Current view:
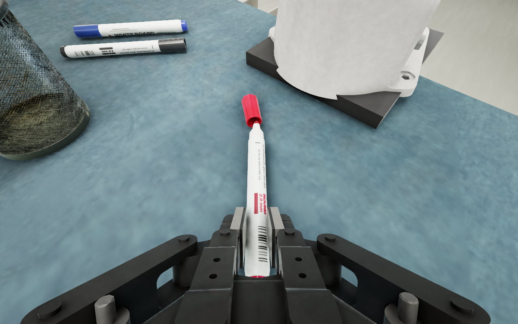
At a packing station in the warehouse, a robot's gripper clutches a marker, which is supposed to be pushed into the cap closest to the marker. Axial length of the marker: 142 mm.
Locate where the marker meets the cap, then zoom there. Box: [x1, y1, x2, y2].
[220, 60, 320, 160]
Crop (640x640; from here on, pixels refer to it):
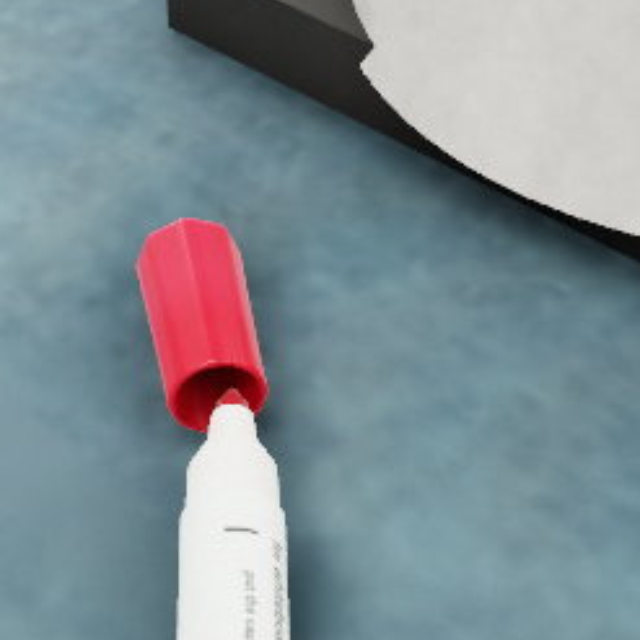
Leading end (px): [232, 392]
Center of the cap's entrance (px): [218, 398]
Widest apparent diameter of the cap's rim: 89 px
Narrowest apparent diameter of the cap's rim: 62 px
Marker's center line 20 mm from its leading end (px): [232, 489]
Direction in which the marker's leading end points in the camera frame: [-0.01, -0.80, 0.61]
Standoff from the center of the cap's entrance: 1.4 mm
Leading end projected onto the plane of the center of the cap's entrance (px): [230, 385]

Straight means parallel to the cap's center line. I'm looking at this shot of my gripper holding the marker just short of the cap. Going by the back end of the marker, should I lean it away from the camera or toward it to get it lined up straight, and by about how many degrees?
Away from the camera, 4.2°

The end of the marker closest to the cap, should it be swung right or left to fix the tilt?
It should be swung left.

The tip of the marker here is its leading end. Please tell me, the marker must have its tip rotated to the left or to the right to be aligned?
To the left.

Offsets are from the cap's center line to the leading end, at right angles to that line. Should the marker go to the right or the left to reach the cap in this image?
The left

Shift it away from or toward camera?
Away

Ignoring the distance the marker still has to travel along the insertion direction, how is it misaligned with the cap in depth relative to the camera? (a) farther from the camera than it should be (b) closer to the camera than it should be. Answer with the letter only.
b
